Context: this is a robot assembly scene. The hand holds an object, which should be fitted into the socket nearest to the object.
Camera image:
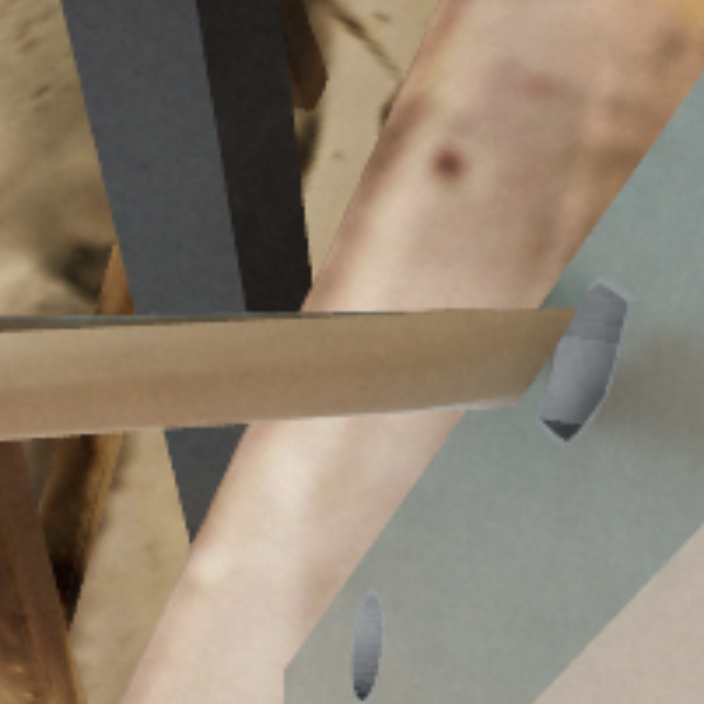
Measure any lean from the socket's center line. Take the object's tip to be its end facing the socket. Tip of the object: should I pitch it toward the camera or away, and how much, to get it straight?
Toward, 3°
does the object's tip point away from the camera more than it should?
yes
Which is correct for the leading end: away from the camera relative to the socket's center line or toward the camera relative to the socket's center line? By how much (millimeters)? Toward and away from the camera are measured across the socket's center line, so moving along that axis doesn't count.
toward, 1.9 mm
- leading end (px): (545, 358)
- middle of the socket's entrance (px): (582, 363)
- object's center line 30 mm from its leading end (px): (75, 376)
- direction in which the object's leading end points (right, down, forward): [0.95, -0.03, 0.31]
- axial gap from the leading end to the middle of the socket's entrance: 3.2 mm
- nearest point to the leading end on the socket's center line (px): (535, 356)
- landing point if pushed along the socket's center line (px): (592, 365)
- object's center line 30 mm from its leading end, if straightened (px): (75, 291)
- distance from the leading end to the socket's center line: 1.9 mm
